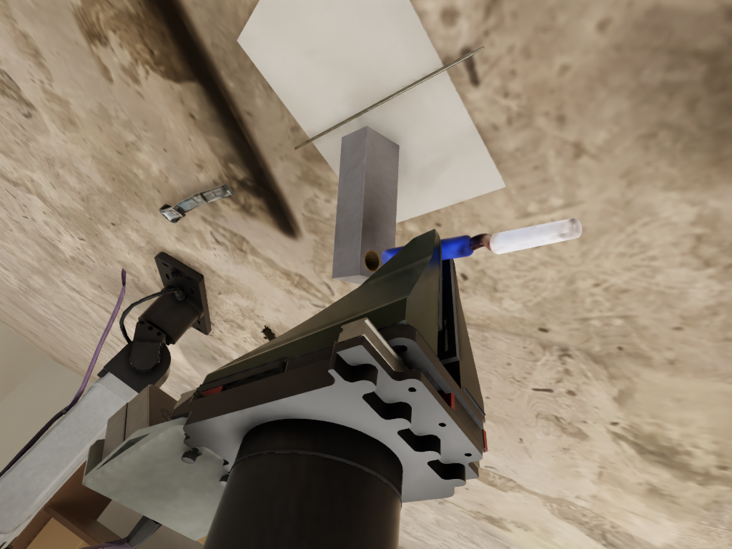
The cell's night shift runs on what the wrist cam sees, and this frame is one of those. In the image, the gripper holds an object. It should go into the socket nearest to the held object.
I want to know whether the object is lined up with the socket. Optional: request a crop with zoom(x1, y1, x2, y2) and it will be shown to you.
zoom(320, 220, 420, 320)
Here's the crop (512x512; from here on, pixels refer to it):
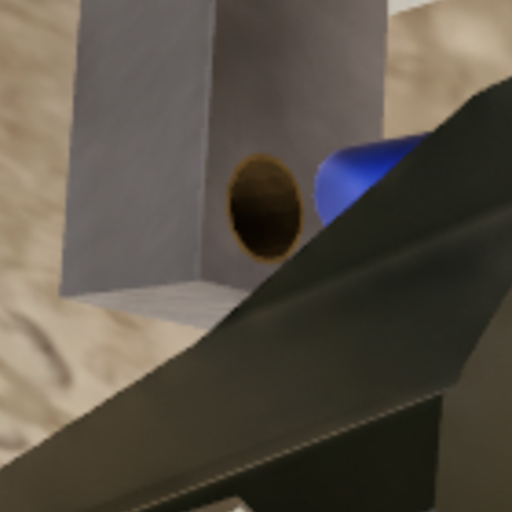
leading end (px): (332, 198)
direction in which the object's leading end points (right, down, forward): [-0.72, 0.11, 0.69]
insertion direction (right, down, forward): [-0.72, 0.09, 0.69]
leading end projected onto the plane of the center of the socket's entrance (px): (249, 210)
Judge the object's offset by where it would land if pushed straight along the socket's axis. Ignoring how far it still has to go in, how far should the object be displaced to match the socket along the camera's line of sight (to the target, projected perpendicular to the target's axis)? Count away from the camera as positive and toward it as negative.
+3 mm
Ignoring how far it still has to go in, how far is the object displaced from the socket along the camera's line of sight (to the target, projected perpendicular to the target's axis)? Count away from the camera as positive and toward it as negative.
-3 mm
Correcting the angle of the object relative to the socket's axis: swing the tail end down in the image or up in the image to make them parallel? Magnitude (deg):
down, 1 degree
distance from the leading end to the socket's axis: 3 mm
